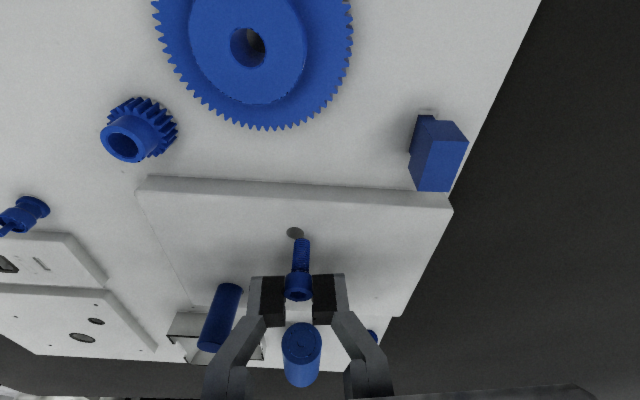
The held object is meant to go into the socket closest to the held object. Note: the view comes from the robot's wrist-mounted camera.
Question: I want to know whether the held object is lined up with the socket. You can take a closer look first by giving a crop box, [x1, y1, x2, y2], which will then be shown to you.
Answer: [260, 200, 360, 300]
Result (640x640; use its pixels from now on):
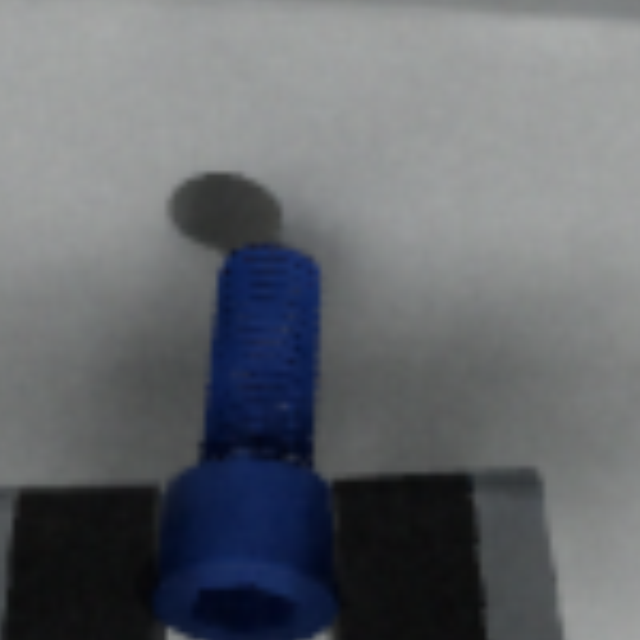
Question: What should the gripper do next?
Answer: Tilt the held object's back end 4 degrees closer to the camera, pivoting on its leading end. Shift the held object 4.3 mm left and 2.4 mm closer to the camera. Then guide it straight in.
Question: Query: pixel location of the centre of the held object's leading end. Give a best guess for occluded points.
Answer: (270, 271)
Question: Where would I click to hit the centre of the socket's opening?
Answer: (224, 213)
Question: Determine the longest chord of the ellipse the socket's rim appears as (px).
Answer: 112 px
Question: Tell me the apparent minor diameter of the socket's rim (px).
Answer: 75 px
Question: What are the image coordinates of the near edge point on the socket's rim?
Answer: (228, 174)
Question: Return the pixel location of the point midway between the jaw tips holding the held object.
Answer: (246, 495)
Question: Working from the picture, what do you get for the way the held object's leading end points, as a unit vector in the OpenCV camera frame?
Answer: [0.01, -0.70, 0.72]
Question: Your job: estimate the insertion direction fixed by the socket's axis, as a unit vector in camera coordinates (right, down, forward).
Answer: [0.04, -0.65, 0.76]
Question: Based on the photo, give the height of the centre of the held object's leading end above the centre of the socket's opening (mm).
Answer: 3.5 mm
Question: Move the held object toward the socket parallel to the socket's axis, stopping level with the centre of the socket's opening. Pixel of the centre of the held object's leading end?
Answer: (274, 239)
